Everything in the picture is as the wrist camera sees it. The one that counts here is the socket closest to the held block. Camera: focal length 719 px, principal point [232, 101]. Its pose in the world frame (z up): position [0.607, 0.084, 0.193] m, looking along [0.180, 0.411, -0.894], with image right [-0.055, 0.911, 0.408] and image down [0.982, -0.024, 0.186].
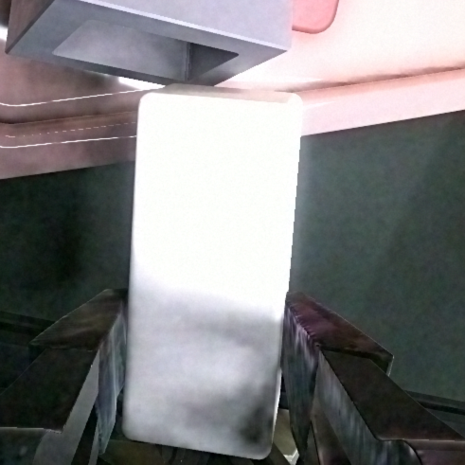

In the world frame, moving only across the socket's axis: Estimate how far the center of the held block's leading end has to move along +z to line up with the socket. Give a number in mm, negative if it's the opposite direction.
-4
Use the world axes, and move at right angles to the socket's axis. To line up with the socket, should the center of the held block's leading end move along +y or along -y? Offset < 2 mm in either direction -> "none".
-y
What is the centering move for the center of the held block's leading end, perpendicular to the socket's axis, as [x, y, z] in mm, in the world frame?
[-1.3, -16.9, -4.5]
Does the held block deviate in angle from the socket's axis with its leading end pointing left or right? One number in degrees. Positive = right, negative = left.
-0.5
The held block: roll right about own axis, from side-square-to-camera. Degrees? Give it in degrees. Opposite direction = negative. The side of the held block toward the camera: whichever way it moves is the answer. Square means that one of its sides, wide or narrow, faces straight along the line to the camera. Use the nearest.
-8.8
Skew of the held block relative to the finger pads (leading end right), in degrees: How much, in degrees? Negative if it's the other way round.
-0.1
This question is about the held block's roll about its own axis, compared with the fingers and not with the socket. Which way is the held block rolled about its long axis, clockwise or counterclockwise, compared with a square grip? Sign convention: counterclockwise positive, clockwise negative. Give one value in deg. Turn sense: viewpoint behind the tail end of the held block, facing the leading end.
12.7
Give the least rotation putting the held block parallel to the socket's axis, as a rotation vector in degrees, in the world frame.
[0, -20, -8]
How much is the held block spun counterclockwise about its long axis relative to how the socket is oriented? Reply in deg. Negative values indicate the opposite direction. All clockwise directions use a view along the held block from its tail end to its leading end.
37.0
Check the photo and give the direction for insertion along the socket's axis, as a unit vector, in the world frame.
[-0.90, 0.17, -0.39]
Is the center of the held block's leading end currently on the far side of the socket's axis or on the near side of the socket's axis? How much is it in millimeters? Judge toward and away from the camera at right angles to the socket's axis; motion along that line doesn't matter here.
2 mm to the far side
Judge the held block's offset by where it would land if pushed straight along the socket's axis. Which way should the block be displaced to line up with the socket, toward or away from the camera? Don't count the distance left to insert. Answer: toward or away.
toward
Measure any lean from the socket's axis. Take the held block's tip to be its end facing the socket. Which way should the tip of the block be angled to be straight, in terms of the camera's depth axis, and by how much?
Away from the camera, 21.9°
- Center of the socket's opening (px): [143, 54]
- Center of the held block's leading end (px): [225, 92]
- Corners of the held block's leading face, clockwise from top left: [137, 91], [167, 81], [303, 93], [296, 105]
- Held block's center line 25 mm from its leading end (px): [218, 209]
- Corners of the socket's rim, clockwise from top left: [50, 54], [88, 18], [241, 54], [187, 81]
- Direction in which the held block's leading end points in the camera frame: [0.07, -0.99, -0.12]
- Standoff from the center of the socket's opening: 6 mm
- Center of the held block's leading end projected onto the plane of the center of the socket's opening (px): [227, 63]
